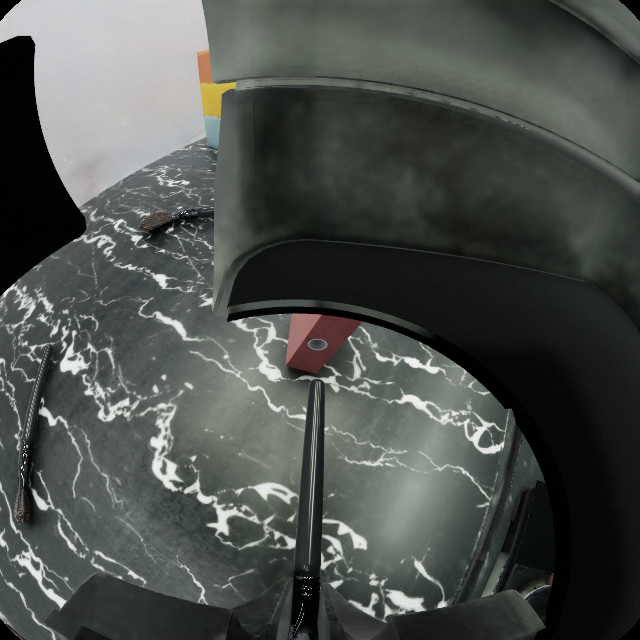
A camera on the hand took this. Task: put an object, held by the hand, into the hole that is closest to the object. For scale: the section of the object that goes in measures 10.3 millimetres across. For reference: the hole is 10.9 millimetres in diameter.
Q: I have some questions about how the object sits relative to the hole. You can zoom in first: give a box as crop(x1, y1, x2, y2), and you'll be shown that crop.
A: crop(270, 290, 410, 430)
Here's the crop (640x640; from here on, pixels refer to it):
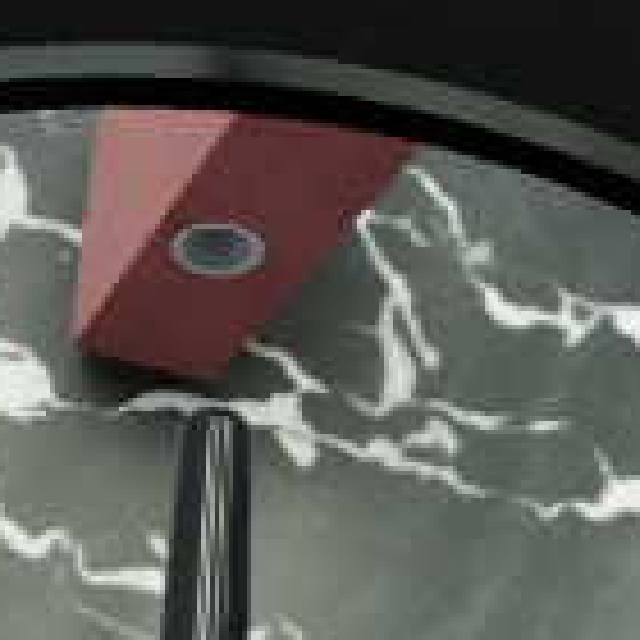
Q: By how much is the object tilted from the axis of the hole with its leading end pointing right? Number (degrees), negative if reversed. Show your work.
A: Leading end at (216, 410)
20 mm back along its center line: (209, 558)
If it were straight, that would be at (210, 557)
The difference has a component of 0.9 px left
At about 8.49 px/mm, that's 0.9 / 8.49 = 0.1 mm
Its tail end leans asin(0.1 / 20) = 0° that way
Final answer: 0
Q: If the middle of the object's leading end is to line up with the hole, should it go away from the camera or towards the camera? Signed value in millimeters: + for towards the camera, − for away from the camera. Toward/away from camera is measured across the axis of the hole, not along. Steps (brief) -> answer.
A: Leading end at (216, 410), hole at (217, 250)
Gap along the axis ≈ 28.0 mm
Pushed straight in, it lands at (224, 229)
Its miss has a component of 20.9 px towards the camera
Scale that way ≈ 4.19 px/mm
Offset = 20.9 / 4.19 = 5.0 mm
Final answer: -5.0
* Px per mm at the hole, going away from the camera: 4.1
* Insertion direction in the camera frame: [0.03, -0.77, 0.64]
